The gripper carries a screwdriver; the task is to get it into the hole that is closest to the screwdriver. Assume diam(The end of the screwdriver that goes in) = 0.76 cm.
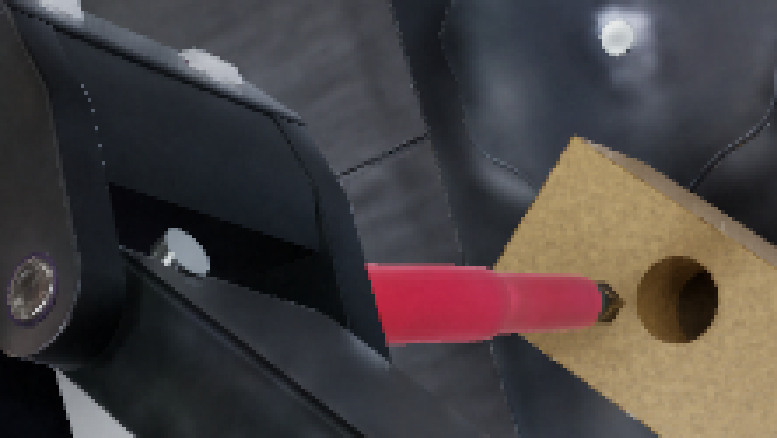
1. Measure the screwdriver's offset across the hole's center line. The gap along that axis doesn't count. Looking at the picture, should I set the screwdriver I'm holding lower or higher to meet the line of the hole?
higher
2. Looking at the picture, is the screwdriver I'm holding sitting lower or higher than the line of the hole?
lower
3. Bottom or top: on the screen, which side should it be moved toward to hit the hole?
top
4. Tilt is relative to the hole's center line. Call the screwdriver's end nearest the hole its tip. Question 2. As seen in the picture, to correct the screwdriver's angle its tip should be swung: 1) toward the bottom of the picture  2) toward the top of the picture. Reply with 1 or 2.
1
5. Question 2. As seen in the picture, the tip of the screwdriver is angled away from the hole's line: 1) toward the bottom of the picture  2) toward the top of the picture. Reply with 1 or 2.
2
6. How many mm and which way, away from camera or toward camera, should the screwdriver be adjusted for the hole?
7.9 mm toward the camera.
